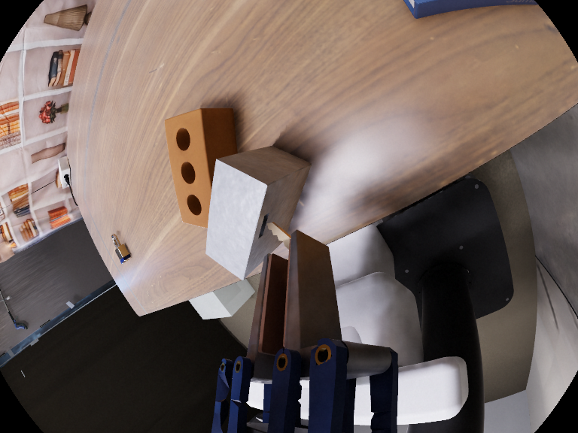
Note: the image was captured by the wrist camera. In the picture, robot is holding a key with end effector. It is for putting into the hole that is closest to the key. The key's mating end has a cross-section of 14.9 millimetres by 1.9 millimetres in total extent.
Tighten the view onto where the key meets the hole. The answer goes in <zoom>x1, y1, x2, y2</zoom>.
<zoom>210, 170, 310, 270</zoom>
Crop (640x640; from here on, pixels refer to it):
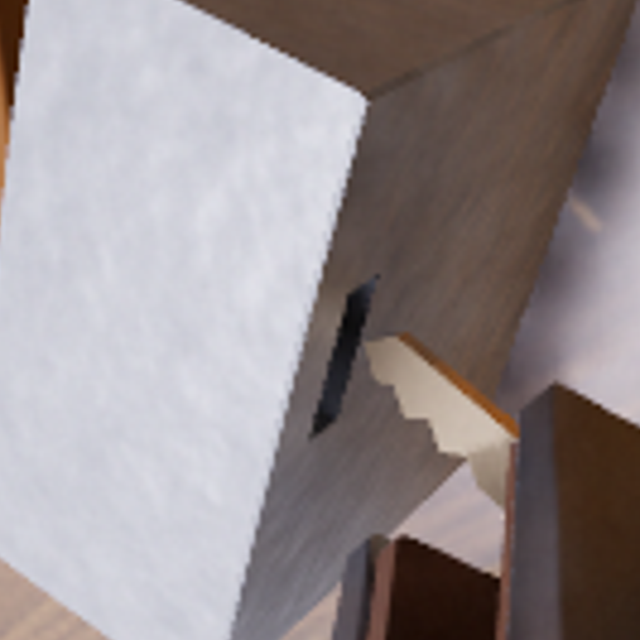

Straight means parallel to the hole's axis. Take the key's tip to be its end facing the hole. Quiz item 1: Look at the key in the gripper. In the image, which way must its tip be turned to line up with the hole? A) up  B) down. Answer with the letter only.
B

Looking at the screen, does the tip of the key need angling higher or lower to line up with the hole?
Lower

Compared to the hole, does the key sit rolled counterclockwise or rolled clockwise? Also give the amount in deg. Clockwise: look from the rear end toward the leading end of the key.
5.4° clockwise

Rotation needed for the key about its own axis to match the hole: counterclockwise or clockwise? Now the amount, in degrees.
5.4° counterclockwise

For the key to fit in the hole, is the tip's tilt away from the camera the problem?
Yes

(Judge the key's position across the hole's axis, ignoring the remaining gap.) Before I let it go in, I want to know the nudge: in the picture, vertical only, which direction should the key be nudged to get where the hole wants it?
Down
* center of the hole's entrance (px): (342, 360)
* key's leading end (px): (370, 338)
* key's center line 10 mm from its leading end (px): (442, 403)
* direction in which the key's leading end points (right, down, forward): [-0.71, -0.59, 0.39]
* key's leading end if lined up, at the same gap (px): (353, 366)
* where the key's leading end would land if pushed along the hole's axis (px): (358, 331)
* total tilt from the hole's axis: 12.9°
